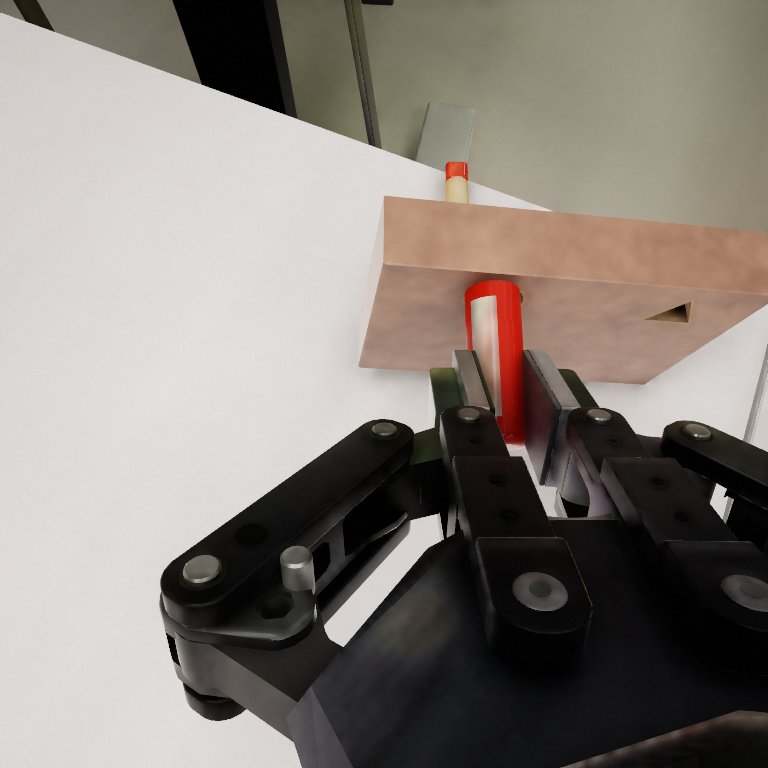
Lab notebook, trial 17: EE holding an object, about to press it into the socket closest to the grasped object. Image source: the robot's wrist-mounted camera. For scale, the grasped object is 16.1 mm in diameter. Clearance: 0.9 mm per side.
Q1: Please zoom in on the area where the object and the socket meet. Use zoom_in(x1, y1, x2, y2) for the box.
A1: zoom_in(350, 210, 640, 500)
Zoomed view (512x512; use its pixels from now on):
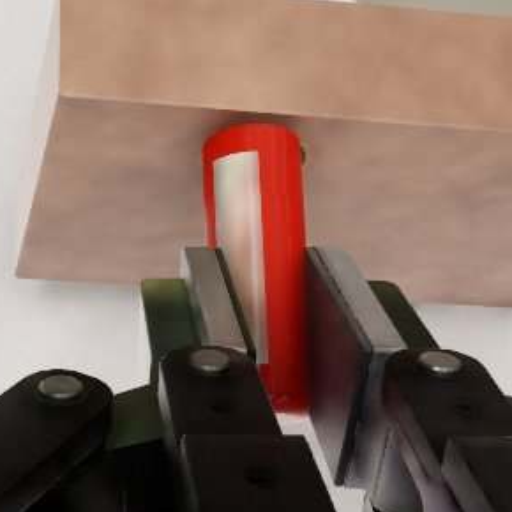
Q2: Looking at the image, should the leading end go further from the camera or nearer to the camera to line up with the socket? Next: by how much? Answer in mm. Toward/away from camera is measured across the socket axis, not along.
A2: Further, 8.7 mm
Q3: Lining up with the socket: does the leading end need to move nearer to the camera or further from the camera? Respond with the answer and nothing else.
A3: Further
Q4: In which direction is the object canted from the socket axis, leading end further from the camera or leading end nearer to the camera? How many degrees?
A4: Nearer, 3.9°
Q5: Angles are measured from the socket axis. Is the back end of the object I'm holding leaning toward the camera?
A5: No.
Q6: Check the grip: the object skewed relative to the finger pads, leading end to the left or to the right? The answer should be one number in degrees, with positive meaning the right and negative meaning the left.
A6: -0.2
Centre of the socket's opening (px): (253,160)
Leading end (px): (250,145)
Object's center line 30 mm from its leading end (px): (258,316)
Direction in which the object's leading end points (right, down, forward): [0.01, -0.96, 0.29]
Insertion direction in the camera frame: [0.01, -0.93, 0.36]
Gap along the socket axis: 1.7 mm
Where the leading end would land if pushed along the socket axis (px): (249,136)
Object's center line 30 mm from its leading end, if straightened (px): (260,312)
